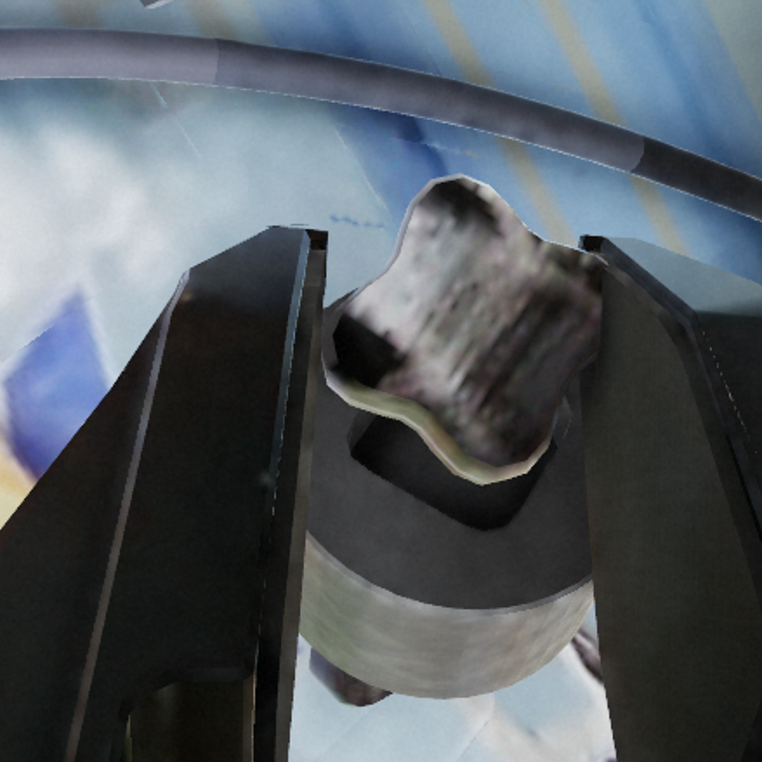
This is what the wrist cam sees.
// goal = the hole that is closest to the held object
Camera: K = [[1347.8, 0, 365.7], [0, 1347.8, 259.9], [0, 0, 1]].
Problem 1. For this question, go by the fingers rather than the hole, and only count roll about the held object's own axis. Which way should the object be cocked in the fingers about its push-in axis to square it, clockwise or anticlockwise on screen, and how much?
anticlockwise, 31°
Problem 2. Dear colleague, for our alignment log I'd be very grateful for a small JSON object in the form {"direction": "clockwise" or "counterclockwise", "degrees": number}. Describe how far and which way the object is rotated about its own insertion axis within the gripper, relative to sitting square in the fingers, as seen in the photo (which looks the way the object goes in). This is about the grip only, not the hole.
{"direction": "clockwise", "degrees": 31}
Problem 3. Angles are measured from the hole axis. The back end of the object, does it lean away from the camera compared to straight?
No
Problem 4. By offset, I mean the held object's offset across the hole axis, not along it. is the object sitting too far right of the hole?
no
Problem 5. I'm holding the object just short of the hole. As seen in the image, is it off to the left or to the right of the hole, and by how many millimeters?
To the left, 1.8 mm
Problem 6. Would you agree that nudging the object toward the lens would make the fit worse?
Yes
